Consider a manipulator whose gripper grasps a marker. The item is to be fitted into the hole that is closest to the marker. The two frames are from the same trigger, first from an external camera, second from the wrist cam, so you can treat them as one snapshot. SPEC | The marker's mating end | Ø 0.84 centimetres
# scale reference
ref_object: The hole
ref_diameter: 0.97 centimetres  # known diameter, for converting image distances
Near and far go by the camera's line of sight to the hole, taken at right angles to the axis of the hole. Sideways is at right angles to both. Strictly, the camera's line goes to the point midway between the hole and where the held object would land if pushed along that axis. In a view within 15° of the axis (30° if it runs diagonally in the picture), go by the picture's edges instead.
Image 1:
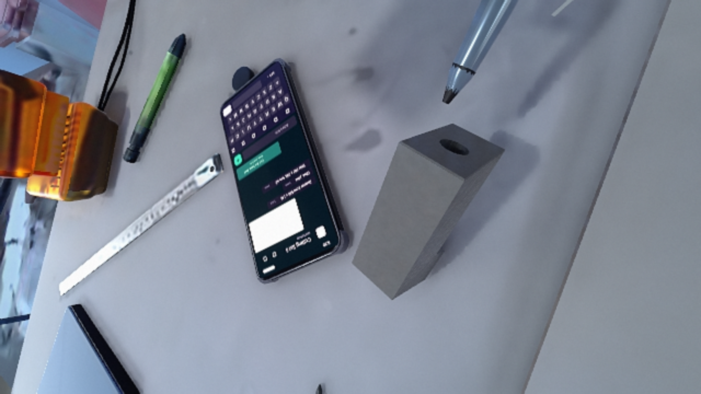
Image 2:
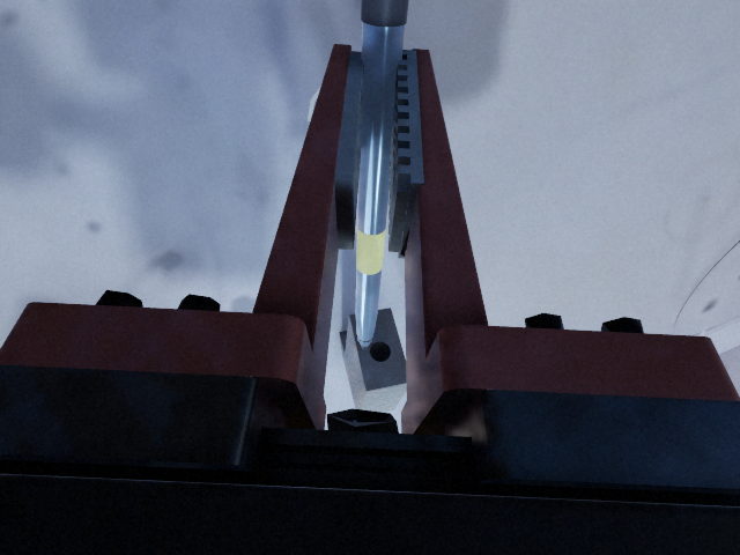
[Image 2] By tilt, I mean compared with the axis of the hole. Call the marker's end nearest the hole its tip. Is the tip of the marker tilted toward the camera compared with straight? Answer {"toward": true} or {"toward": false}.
{"toward": true}
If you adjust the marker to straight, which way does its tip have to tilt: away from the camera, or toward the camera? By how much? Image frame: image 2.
Away from the camera, 10 degrees
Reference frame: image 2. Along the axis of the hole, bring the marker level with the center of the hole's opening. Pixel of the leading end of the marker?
[362, 356]
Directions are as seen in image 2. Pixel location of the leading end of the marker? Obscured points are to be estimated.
[364, 347]
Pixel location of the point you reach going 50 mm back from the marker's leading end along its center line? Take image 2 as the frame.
[369, 268]
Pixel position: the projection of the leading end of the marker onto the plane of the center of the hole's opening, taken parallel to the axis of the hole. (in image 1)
[430, 134]
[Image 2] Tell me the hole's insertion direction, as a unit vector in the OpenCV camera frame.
[-0.09, 0.52, 0.85]
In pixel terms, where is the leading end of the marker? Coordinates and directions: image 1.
[445, 102]
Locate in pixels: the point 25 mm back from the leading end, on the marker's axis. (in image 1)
[494, 10]
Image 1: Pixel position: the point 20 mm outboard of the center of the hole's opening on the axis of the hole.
[488, 82]
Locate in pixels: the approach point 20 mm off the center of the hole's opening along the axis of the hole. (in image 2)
[385, 334]
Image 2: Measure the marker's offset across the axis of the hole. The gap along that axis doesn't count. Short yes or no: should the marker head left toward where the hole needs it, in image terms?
No
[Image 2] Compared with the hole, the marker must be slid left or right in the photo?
Right
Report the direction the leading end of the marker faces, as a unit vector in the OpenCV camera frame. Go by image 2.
[-0.04, 0.68, 0.74]
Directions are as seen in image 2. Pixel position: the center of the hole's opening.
[380, 351]
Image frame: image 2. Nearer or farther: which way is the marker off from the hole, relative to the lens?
Nearer
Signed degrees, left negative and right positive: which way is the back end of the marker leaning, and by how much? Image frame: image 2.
-6°
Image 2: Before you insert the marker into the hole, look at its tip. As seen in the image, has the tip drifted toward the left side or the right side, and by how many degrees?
The right side, 6 degrees
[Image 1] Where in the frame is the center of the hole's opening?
[454, 146]
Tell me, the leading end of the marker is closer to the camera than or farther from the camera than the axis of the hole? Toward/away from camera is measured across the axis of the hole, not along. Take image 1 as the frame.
Farther
